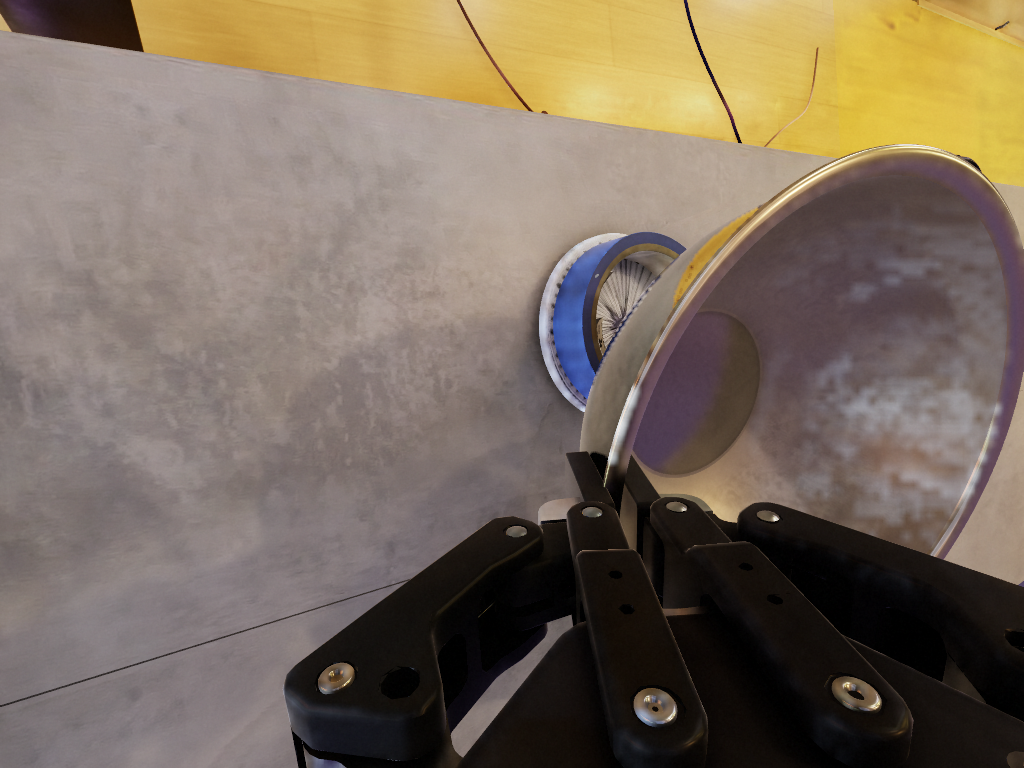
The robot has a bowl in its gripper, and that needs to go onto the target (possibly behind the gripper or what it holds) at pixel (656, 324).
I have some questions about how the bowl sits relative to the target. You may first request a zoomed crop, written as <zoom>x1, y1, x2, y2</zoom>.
<zoom>464, 150, 1024, 710</zoom>
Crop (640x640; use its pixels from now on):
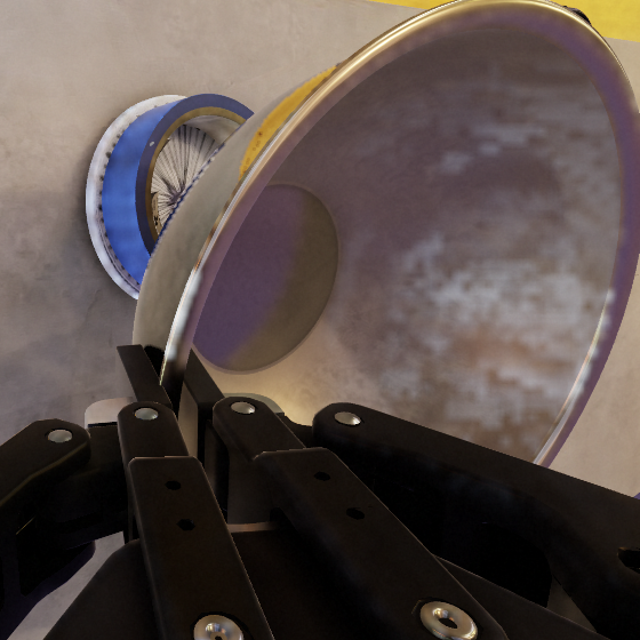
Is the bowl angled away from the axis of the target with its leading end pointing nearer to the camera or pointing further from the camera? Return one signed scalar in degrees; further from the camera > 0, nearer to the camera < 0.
5
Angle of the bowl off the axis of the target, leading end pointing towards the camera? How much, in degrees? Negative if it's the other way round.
-5
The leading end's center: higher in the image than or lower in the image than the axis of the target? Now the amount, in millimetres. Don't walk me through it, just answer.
Lower, 35.1 mm
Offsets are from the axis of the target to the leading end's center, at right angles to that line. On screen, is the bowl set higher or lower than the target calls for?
lower
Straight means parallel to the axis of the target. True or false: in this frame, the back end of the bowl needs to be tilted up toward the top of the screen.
True
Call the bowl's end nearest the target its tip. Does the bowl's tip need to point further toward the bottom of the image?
Yes
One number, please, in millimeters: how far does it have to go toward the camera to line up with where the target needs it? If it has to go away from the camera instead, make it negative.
-4.5 mm
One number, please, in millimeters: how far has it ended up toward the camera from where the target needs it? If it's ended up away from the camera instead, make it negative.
+4.5 mm
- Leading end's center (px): (263,280)
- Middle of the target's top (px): (220,199)
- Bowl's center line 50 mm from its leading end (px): (367,324)
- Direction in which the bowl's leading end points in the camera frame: [-0.40, -0.28, 0.87]
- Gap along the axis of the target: 29.0 mm
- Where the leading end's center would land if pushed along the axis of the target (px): (212,277)
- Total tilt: 15°
